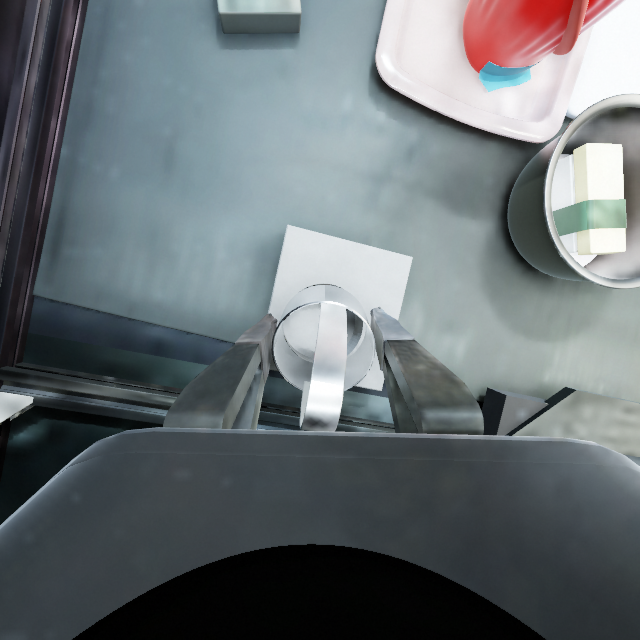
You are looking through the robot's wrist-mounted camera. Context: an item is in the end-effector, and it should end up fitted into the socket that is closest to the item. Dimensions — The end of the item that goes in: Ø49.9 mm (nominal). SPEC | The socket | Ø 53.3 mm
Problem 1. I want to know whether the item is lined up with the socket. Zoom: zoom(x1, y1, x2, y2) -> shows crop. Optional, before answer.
zoom(210, 200, 440, 430)
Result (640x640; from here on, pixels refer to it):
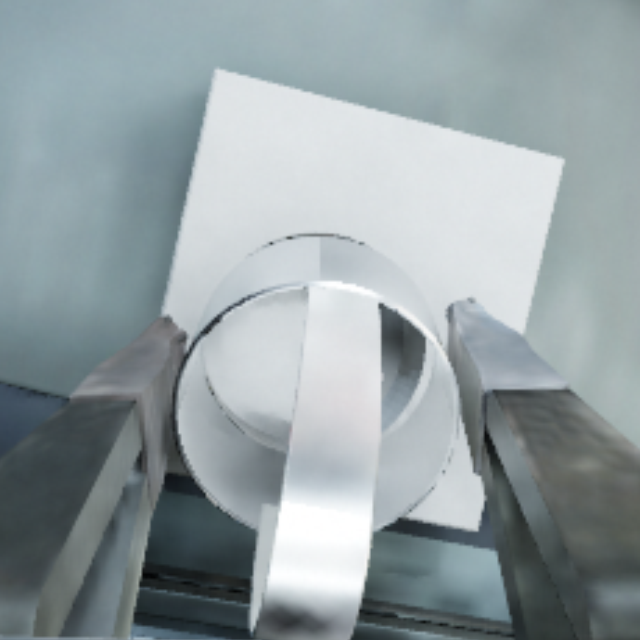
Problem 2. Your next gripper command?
Swing the item's rear end 9° to the right and 17° toward the top of the picture, pivoting on its leading end. Shift the item 3.8 mm to the right. Then slide it straight in.
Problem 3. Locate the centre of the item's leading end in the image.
(317, 353)
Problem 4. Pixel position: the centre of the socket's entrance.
(316, 345)
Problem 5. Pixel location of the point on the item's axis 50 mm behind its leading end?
(313, 473)
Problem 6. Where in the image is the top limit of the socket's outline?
(316, 232)
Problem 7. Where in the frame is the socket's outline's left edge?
(203, 346)
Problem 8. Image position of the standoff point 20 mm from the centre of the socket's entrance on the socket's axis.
(329, 352)
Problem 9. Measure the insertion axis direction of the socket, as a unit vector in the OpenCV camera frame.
[-0.13, -0.06, 0.99]
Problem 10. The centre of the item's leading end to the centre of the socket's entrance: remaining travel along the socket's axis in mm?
Unclear when looking along the axis: roughly 12 to 34 mm. A look from the side would help.
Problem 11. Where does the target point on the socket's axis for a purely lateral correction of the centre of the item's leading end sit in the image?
(335, 355)
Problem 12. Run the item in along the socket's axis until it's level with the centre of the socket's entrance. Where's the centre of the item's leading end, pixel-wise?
(300, 343)
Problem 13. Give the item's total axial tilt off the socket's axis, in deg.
19°
